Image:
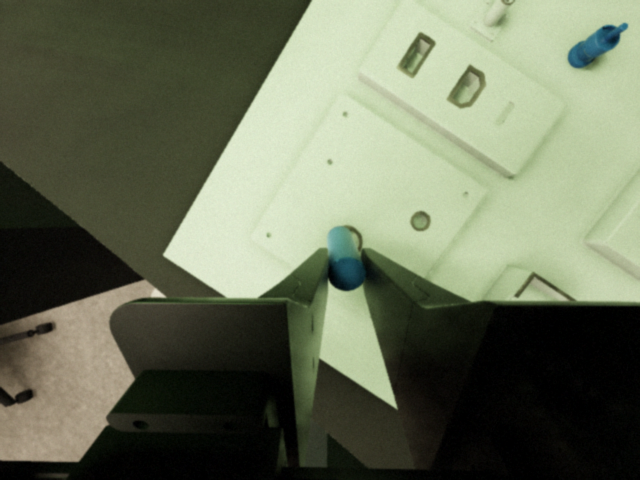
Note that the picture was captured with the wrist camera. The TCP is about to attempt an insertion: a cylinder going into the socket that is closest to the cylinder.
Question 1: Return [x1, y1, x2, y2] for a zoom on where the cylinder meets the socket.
[290, 190, 390, 290]
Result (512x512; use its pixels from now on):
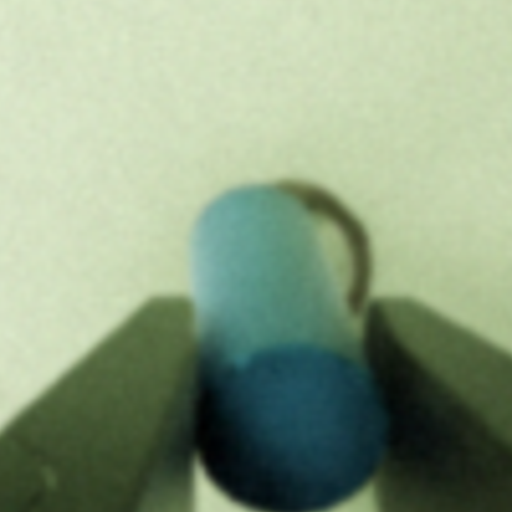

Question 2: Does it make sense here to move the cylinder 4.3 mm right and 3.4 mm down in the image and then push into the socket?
Not yet. Tilt the cylinder's back end 14° up in the image, pivoting on its leading end. Then make that move, and push it straight in.

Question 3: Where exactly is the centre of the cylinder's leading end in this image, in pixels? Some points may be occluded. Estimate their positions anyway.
(254, 246)

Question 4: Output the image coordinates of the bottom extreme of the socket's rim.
(285, 336)

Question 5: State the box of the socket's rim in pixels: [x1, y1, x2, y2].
[218, 202, 353, 336]

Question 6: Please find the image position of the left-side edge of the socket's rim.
(218, 269)

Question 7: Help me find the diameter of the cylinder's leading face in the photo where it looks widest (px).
132

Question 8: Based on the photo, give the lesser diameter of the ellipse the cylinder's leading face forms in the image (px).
124

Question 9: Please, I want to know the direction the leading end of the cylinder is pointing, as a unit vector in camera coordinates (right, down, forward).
[0.02, -0.32, 0.95]

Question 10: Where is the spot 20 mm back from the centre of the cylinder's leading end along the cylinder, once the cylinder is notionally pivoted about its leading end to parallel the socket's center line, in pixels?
(261, 261)

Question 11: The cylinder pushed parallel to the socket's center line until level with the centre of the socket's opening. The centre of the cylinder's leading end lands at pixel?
(252, 243)
